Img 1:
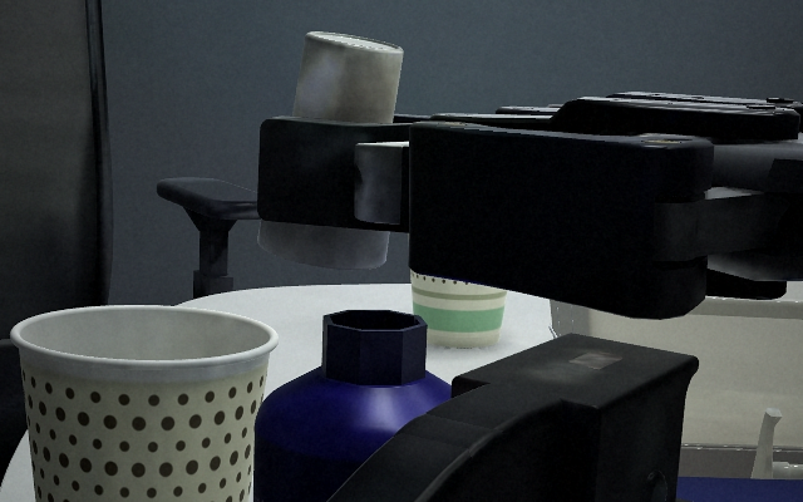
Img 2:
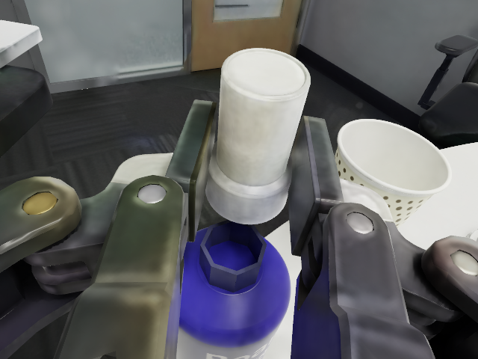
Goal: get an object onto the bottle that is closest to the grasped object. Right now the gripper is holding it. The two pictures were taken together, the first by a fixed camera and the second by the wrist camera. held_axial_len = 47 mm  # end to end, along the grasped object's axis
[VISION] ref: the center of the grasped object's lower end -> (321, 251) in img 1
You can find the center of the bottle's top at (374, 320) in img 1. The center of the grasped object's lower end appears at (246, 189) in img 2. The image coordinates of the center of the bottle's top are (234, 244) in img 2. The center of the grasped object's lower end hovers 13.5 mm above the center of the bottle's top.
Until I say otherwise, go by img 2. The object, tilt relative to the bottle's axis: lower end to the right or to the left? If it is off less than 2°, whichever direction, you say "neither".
neither
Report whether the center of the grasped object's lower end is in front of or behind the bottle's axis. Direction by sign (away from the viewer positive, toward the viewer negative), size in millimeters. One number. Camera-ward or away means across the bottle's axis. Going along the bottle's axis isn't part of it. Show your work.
Img 2: lower end at (246, 189), bottle at (234, 244)
Img 1: lower end at (321, 251), bottle at (374, 320)
Let g be the gap along the axis, d the offset away from img 2's camera, and s the offset to the right in img 2
s ≈ 0.7 mm
In img 2 it looks 19.4 mm out along the axis: 0.58 g + 0.81 d = 19.4
In img 1 it looks 14.7 mm out along the axis: 0.98 g + 0.1 d + 0.19 s = 14.7
Solving: g = 13.4 mm, d = 14.4 mm
So: 14.4
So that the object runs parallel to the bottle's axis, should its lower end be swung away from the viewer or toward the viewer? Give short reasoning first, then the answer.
Lower end at (246, 189)
30 mm back along its center line: (257, 125)
If it were straight, that would be at (260, 116)
The difference has a component of 8.3 px toward the viewer
At about 1.89 px/mm, that's 8.3 / 1.89 = 4.4 mm
Its upper end leans asin(4.4 / 30) = 8° that way, so its lower end points away from the viewer
So: Toward
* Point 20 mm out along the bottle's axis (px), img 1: (378, 229)
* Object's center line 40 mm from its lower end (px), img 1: (349, 72)
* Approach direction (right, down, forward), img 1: [-0.04, 0.99, 0.16]
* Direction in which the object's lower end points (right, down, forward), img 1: [-0.16, 0.96, 0.24]
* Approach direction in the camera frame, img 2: [-0.12, 0.73, 0.68]
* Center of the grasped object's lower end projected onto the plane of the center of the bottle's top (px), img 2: (241, 214)
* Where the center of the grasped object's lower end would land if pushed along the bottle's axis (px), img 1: (319, 311)
